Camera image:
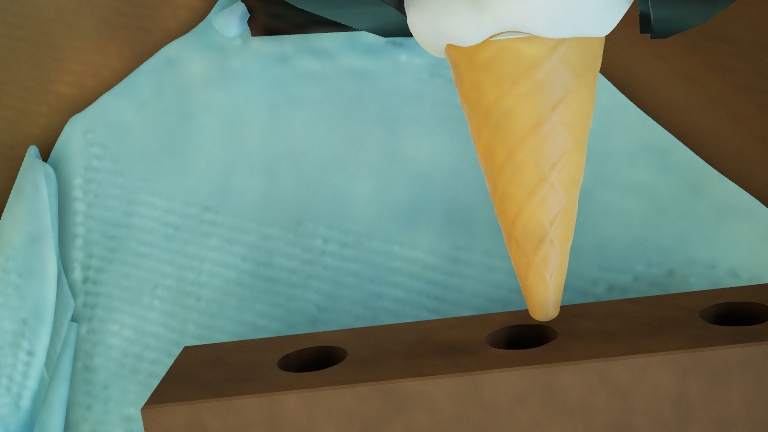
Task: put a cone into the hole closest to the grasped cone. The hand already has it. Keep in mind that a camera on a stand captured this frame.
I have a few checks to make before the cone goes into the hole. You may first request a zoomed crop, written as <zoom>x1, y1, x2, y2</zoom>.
<zoom>340, 82, 690, 432</zoom>
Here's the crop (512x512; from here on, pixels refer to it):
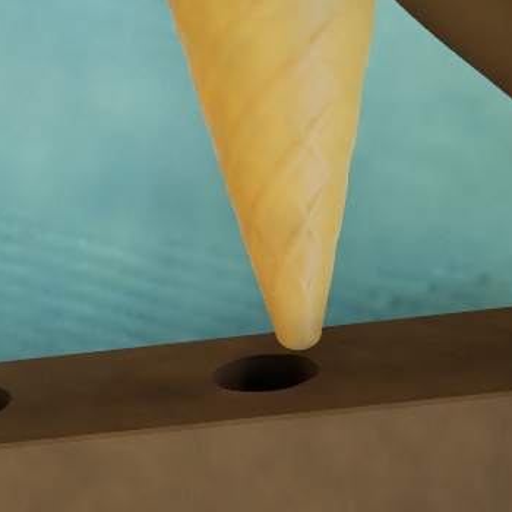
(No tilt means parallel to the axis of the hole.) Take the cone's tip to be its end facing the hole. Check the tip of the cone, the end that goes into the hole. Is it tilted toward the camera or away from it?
Toward the camera
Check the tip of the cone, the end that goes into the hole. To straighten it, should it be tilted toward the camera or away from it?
Away from it
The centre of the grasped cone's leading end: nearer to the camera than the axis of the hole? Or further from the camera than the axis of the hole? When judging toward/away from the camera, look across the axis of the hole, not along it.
nearer
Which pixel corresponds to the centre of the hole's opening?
(265, 372)
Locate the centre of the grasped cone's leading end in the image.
(299, 348)
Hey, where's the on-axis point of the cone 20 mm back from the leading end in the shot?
(288, 197)
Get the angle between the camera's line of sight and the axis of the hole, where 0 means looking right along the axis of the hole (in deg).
69.9°
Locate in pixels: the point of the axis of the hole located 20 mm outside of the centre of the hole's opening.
(249, 227)
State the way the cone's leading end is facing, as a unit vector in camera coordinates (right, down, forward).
[0.10, 0.98, 0.15]
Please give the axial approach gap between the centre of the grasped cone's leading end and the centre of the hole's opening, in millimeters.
3.5 mm
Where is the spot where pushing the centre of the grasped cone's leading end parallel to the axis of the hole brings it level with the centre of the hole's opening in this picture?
(302, 374)
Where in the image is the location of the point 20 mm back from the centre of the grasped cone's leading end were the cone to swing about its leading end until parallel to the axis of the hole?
(284, 200)
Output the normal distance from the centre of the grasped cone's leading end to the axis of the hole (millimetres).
5.2 mm
